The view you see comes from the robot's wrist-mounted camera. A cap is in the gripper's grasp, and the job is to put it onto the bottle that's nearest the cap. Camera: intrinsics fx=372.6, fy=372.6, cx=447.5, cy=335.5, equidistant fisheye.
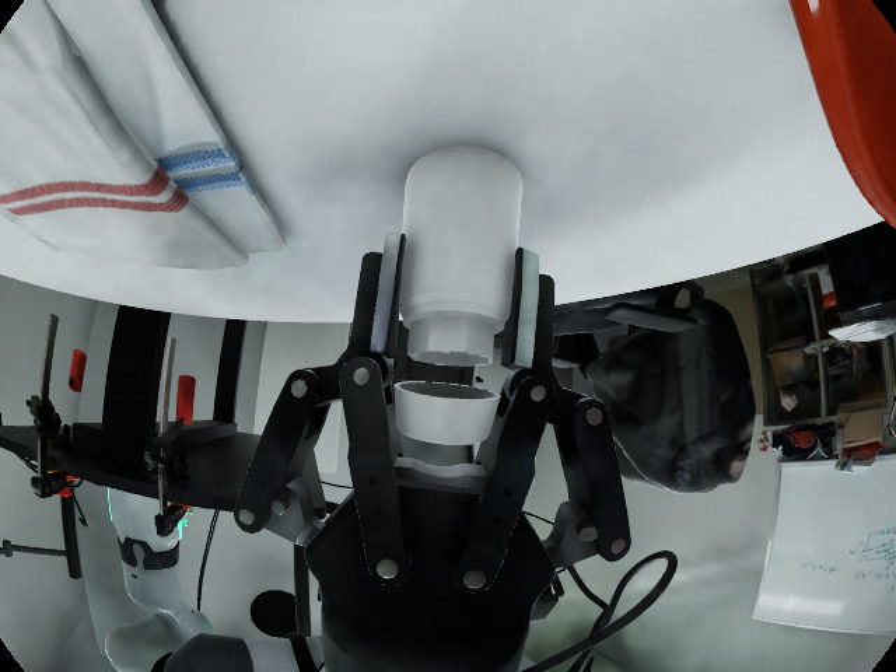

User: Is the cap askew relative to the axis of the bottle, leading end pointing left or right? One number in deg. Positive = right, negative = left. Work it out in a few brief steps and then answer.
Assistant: Leading end at x=447, y=390
10 mm back along its center line: x=443, y=421
If it were straight, that would be at x=445, y=422
The difference has a component of 1.1 px left
At about 3.25 px/mm, that's 1.1 / 3.25 = 0.3 mm
Its tail end leans asin(0.3 / 10) = 2° that way, so its leading end points right
=> 2
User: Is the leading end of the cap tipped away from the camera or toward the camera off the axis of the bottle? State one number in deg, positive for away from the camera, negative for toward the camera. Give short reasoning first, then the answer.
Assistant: If it were straight, the cap would be seen about 85° from end-on
It's seen about 98° from end-on
Its tail end leans 98 - 85 = 13° away from the camera, so its leading end points toward the camera
=> -13
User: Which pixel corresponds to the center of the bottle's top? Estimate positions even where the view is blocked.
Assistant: x=450, y=359
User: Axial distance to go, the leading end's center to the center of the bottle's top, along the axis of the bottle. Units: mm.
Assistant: 10.0 mm
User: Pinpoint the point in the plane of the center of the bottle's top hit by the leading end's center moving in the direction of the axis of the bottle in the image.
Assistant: x=449, y=358
